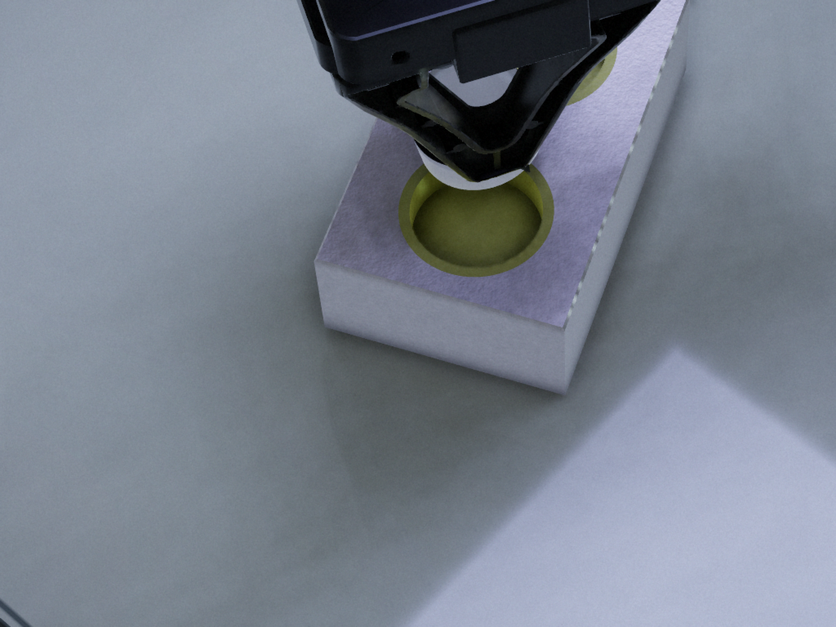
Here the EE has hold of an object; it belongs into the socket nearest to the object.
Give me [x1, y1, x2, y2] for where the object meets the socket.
[310, 0, 730, 420]
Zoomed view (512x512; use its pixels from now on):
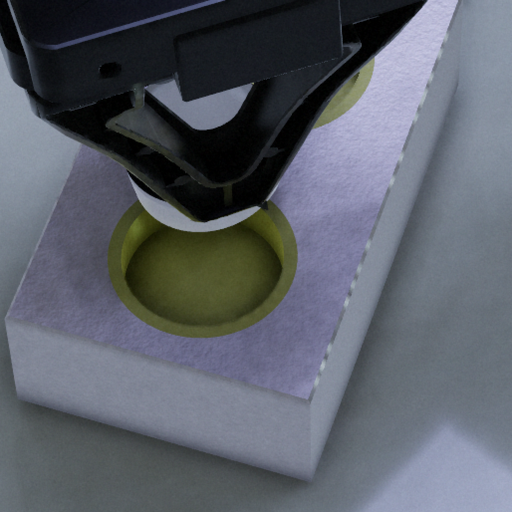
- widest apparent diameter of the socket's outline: 163 px
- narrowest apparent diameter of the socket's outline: 137 px
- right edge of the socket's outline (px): [283, 251]
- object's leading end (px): [209, 166]
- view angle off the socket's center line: 32°
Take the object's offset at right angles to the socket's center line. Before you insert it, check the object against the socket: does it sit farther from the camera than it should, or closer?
Farther
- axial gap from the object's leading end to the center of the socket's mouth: 5 mm
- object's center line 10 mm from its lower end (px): [196, 135]
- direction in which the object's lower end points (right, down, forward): [0.23, 0.47, 0.85]
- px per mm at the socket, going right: 5.8
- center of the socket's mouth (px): [202, 256]
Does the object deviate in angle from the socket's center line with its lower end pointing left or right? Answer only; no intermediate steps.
right
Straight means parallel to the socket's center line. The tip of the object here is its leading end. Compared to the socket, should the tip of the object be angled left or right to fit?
Left.
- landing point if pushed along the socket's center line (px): [210, 183]
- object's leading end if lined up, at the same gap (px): [201, 239]
